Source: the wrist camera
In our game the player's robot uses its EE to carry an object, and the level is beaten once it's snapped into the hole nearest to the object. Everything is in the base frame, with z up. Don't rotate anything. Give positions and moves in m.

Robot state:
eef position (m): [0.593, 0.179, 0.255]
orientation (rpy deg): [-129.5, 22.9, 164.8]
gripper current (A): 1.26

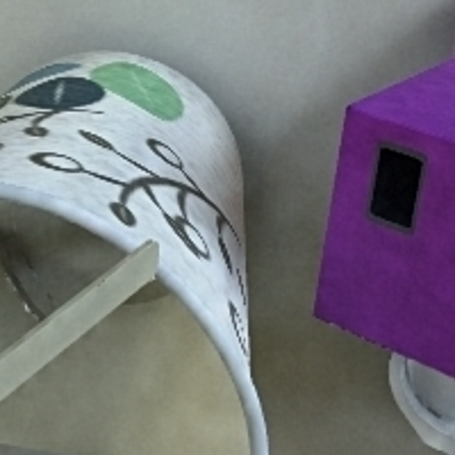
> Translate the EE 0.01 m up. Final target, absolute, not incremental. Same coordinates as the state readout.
[0.593, 0.179, 0.265]
